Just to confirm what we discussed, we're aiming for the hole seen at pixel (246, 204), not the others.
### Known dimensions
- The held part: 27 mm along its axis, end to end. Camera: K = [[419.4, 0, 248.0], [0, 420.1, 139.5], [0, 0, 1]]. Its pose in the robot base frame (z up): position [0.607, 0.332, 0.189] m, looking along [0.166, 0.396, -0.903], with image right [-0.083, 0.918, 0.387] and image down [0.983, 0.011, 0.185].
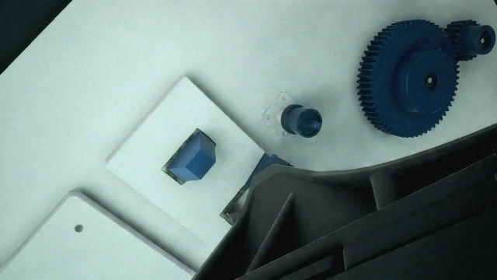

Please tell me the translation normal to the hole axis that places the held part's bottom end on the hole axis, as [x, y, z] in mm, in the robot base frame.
[16.2, -5.2, 0.0]
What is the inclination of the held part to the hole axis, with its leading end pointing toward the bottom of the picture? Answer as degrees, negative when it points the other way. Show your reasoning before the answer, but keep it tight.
Leading end at [261, 172]
10 mm back along its center line: [270, 179]
If it were straight, that would be at [271, 178]
The difference has a component of 0.7 px toward the bottom of the picture
At about 2.16 px/mm, that's 0.7 / 2.16 = 0.3 mm
Its rear end leans asin(0.3 / 10) = 2° that way, so its leading end points toward the top of the picture
Final answer: -2
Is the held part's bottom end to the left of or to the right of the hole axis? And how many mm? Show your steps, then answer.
Leading end at [261, 172], hole at [246, 204]
Gap along the axis ≈ 3.0 mm
Pushed straight in, it lands at [259, 171]
Its miss has a component of 12.9 px to the right
Scale that way ≈ 1.96 px/mm
Offset = 12.9 / 1.96 = 6.6 mm
Final answer: right, 6.6 mm
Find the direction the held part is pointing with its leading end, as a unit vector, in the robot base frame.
[-0.04, 0.05, -1.00]
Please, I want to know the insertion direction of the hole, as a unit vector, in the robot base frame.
[0.00, 0.00, -1.00]
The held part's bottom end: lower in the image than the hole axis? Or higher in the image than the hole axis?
higher
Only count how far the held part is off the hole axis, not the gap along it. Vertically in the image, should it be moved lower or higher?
Lower
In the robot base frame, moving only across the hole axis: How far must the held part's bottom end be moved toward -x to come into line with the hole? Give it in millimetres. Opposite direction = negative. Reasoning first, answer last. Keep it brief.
Move to the right ≈ -6.6 mm, along [-0.09, 1.00, 0.00]
Move toward the bottom of the picture ≈ 15.6 mm, along [1.00, 0.09, 0.00]
x: -6.6 × -0.09 + 15.6 × 1.0 = 16.2 mm
Final answer: -16.2
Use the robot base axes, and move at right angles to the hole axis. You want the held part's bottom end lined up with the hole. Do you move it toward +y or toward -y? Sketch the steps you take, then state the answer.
Move to the right ≈ -6.6 mm, along [-0.09, 1.00, 0.00]
Move toward the bottom of the picture ≈ 15.6 mm, along [1.00, 0.09, 0.00]
y: -6.6 × 1.0 + 15.6 × 0.09 = -5.2 mm
Final answer: -y
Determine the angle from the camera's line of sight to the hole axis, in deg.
30°
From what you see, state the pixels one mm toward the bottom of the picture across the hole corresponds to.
2.0
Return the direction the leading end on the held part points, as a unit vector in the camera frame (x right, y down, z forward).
[-0.33, -0.22, 0.92]
